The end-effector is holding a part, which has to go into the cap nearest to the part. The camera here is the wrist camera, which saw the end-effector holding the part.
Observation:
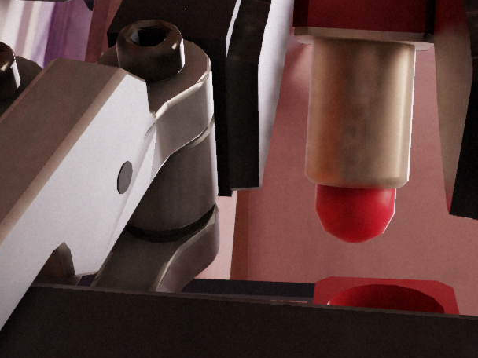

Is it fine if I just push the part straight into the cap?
Not yet. Tilt the part's rear end 14 deg closer to the camera, pivoting on its leading end. Move the part 5.2 mm right and 8.9 mm closer to the camera. Then guide it straight in.
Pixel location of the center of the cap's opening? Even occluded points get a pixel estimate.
[386, 310]
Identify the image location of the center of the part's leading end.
[352, 240]
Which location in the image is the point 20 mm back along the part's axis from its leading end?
[360, 106]
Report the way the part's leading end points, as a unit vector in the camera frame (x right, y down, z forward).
[-0.06, 1.00, -0.03]
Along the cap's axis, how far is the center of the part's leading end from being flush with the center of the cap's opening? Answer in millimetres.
6.4 mm
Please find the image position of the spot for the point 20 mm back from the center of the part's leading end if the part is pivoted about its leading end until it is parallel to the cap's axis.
[358, 110]
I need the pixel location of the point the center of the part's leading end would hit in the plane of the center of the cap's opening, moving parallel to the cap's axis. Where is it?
[351, 280]
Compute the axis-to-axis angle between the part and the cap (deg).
14
